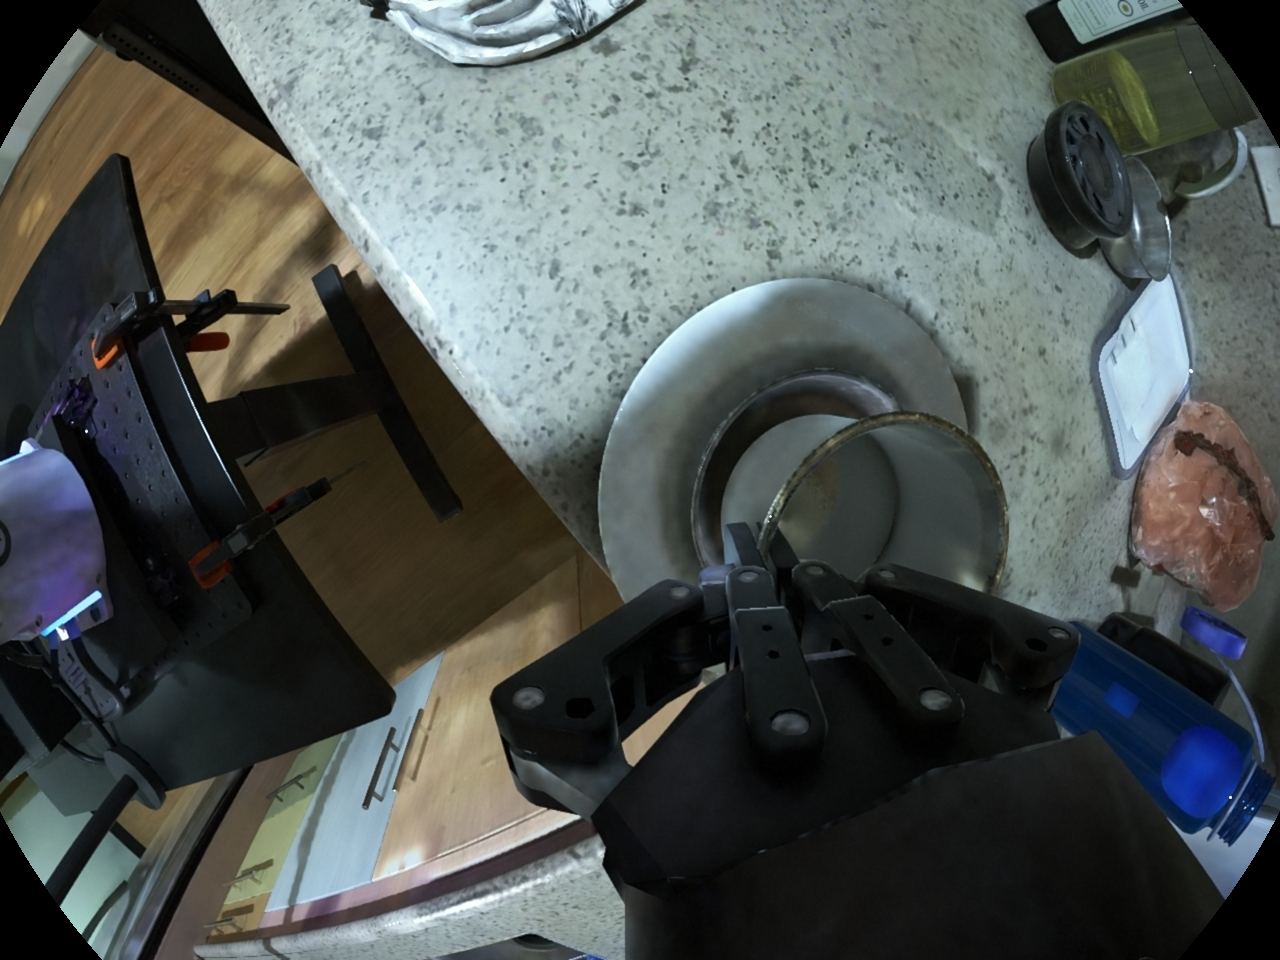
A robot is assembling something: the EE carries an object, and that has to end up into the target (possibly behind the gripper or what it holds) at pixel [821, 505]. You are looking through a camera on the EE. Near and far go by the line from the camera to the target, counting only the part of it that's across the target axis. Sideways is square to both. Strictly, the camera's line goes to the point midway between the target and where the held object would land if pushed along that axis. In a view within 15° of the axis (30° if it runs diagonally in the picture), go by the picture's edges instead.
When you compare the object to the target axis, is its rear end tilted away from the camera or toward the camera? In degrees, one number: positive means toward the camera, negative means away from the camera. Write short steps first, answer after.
If it were straight, the object would be seen about 33° from end-on
It's seen about 25° from end-on
Its rear end leans 33 - 25 = 8° toward the camera, so its leading end points away from the camera
So: 8

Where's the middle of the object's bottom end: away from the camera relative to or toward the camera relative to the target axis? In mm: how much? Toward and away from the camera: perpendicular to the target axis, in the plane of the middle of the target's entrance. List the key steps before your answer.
Leading end at (815, 513), target at (821, 505)
Gap along the axis ≈ 9.6 mm
Pushed straight in, it lands at (806, 507)
Its miss has a component of 12.1 px toward the camera
Scale that way ≈ 1.69 px/mm
Offset = 12.1 / 1.69 = 7.2 mm
So: Toward, 7.2 mm

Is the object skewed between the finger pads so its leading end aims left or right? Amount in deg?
Left, 2°

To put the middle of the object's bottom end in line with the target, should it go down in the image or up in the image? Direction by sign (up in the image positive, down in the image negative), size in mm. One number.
5.0
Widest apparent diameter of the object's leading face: 191 px
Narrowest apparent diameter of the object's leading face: 170 px
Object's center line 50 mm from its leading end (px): (861, 543)
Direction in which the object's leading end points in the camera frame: [-0.03, -0.16, 0.99]
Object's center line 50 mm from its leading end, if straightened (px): (872, 552)
